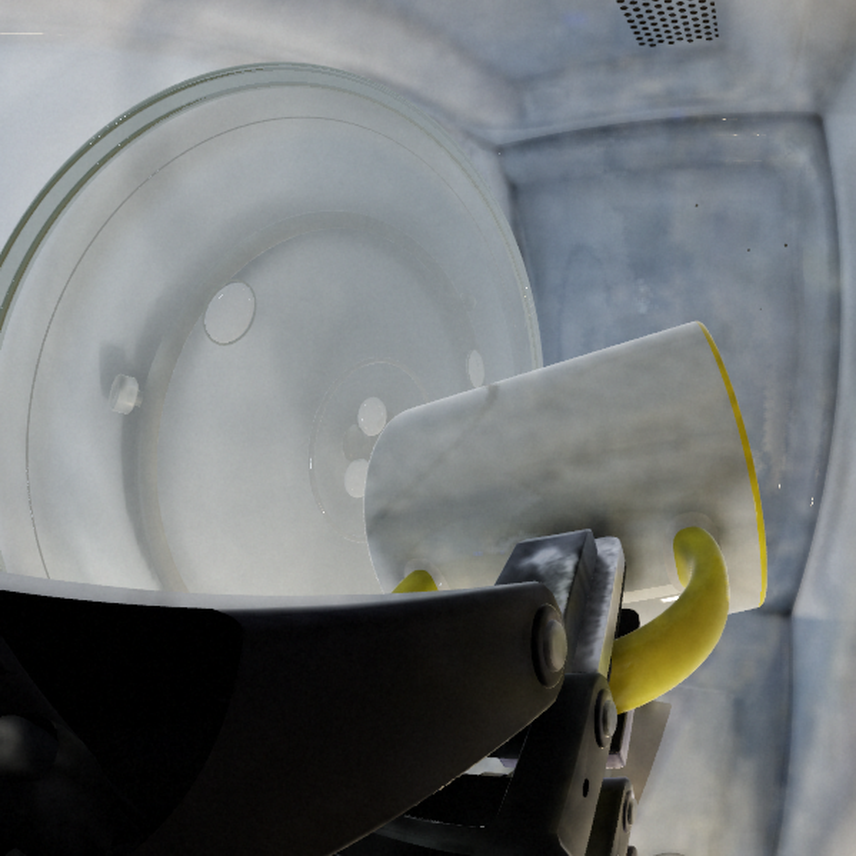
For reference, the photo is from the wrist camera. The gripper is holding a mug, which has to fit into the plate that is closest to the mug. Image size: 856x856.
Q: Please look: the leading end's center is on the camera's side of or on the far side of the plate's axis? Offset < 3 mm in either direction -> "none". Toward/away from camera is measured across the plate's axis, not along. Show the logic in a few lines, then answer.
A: Leading end at [438, 525], plate at [399, 455]
Gap along the axis ≈ 17.1 mm
Pushed straight in, it lands at [399, 515]
Its miss has a component of 11.8 px away from the camera
Scale that way ≈ 1.74 px/mm
Offset = 11.8 / 1.74 = 6.8 mm
Final answer: far side
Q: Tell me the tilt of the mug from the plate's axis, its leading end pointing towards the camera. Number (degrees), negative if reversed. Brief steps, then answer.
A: If it were straight, the mug would be seen about 58° from end-on
It's seen about 59° from end-on
Its rear end leans 59 - 58 = 1° away from the camera, so its leading end points towards the camera
Final answer: 1
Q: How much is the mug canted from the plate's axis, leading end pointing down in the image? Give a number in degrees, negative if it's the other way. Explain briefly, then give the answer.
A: Leading end at [438, 525]
50 mm back along its center line: [582, 498]
If it were straight, that would be at [581, 554]
The difference has a component of 54.7 px up in the image
At about 3.39 px/mm, that's 54.7 / 3.39 = 16.1 mm
Its rear end leans asin(16.1 / 50) = 19° that way, so its leading end points down in the image
Final answer: 19
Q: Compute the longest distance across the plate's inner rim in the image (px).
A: 693
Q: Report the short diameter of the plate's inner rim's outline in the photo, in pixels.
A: 531
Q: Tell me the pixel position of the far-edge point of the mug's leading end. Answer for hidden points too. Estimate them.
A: [490, 529]
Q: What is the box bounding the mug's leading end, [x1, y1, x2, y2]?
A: [360, 411, 491, 642]
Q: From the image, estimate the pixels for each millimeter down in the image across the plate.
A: 2.8
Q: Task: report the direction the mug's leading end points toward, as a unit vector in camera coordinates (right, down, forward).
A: [-0.86, 0.26, 0.43]
